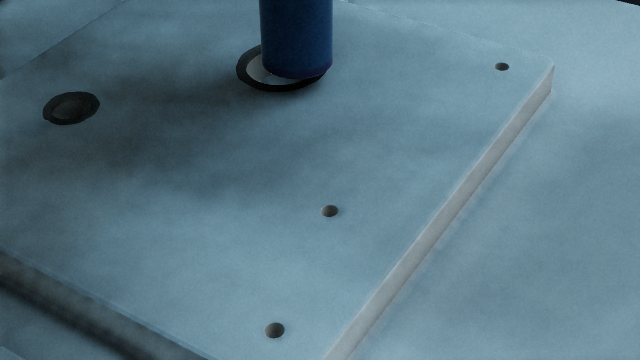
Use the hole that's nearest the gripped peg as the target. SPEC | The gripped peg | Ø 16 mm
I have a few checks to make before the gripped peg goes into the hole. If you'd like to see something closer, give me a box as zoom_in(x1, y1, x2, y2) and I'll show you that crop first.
zoom_in(200, 0, 390, 190)
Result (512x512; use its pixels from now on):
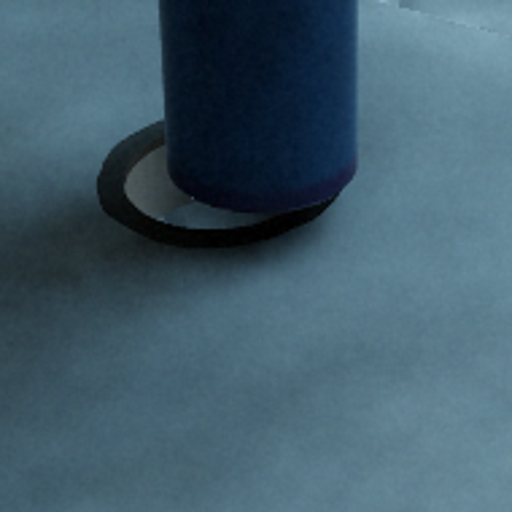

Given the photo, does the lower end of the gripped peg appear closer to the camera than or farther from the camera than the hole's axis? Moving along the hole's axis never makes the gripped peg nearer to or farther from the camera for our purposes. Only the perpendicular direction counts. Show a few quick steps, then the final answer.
Bottom at (262, 168), hole at (221, 173)
Gap along the axis ≈ 4.0 mm
Pushed straight in, it lands at (265, 208)
Its miss has a component of 38.4 px closer to the camera
Scale that way ≈ 6.39 px/mm
Offset = 38.4 / 6.39 = 6.0 mm
=> Closer

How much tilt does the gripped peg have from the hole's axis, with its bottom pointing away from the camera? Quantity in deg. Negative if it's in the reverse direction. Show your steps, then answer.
If it were straight, the gripped peg would be seen about 57° from end-on
It's seen about 61° from end-on
Its tail end leans 61 - 57 = 4° farther from the camera, so its bottom points closer to the camera
=> -4

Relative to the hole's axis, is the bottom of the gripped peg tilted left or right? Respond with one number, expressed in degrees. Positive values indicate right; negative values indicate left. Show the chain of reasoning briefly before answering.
Bottom at (262, 168)
10 mm back along its center line: (259, 60)
If it were straight, that would be at (254, 64)
The difference has a component of 5.8 px right
At about 12.25 px/mm, that's 5.8 / 12.25 = 0.5 mm
Its tail end leans asin(0.5 / 10) = 3° that way, so its bottom points left
=> -3

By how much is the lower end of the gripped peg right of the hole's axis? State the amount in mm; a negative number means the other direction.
3.6

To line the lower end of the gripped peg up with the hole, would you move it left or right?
Left

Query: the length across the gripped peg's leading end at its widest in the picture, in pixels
190

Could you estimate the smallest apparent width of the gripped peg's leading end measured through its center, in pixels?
93

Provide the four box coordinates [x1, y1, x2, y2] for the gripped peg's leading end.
[168, 123, 357, 216]

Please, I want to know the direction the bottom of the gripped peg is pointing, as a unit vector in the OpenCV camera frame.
[0.01, 0.80, 0.60]
